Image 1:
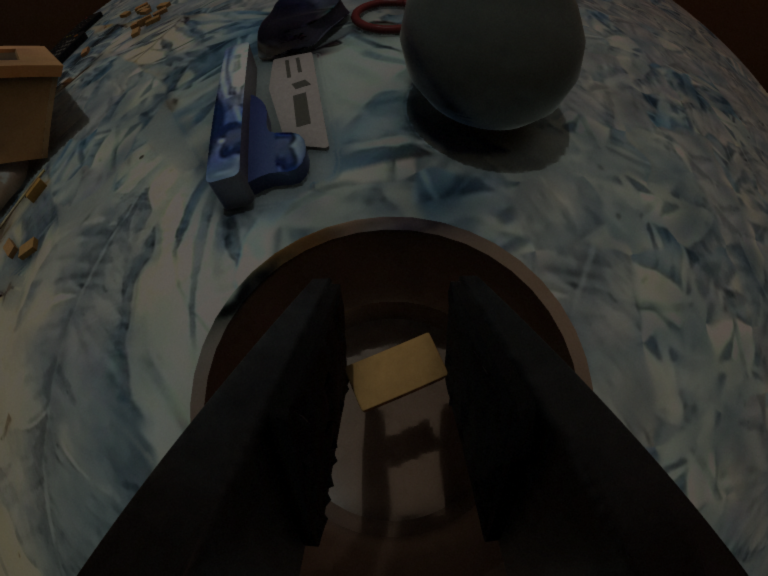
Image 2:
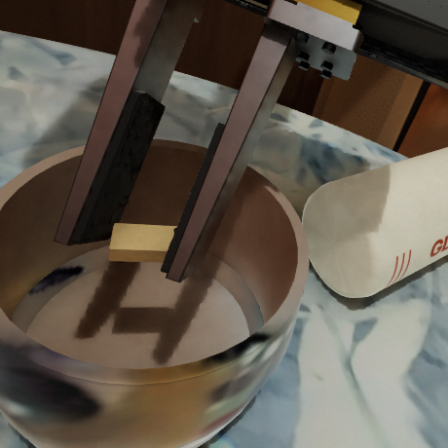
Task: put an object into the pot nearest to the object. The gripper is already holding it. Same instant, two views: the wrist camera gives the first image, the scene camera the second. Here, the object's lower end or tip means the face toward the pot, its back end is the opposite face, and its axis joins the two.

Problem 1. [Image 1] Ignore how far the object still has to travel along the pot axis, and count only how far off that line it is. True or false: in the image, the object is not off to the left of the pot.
True
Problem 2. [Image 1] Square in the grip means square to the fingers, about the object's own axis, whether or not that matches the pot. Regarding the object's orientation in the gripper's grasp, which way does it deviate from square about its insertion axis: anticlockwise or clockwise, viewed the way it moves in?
Anticlockwise
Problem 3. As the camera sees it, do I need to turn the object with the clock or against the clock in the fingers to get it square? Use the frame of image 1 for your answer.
with
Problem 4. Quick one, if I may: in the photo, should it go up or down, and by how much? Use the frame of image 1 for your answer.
Down, 7.4 mm
